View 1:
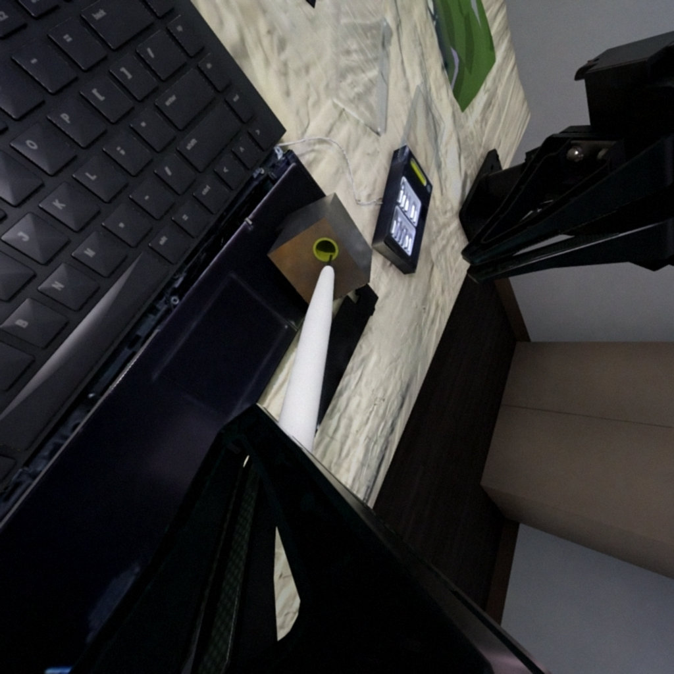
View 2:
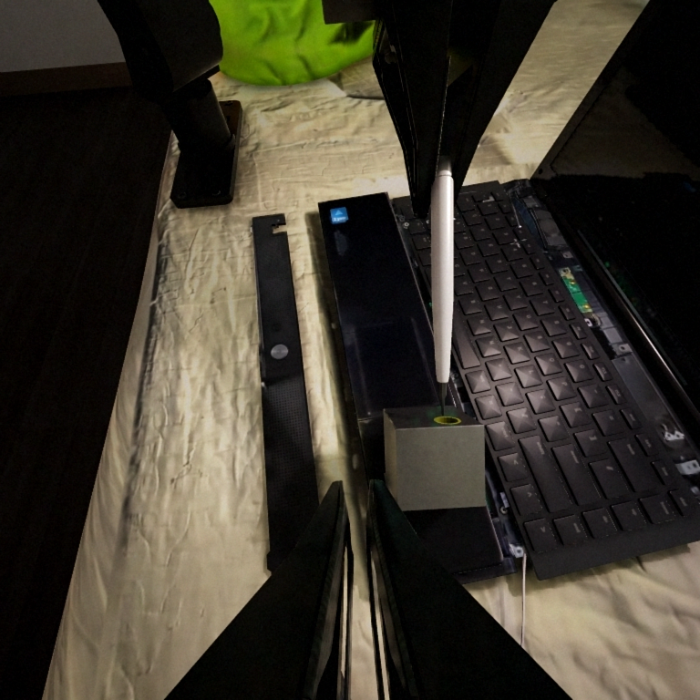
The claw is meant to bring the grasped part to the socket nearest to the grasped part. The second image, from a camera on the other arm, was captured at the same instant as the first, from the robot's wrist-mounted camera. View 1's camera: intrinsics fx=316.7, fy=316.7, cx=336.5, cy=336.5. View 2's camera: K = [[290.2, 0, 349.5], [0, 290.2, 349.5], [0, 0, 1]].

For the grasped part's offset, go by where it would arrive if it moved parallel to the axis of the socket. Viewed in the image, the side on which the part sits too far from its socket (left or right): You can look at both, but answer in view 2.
Left

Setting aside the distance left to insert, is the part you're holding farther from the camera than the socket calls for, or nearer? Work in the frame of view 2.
Nearer

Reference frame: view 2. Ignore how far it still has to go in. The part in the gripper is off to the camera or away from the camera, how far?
To the camera, 3.2 mm.

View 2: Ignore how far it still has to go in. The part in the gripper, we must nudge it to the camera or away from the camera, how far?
Away from the camera, 3.2 mm.

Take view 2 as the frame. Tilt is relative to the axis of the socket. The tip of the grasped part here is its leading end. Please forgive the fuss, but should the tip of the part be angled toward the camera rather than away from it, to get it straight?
Yes

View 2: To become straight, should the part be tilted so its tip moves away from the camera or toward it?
It should be tilted so its tip moves toward the camera.
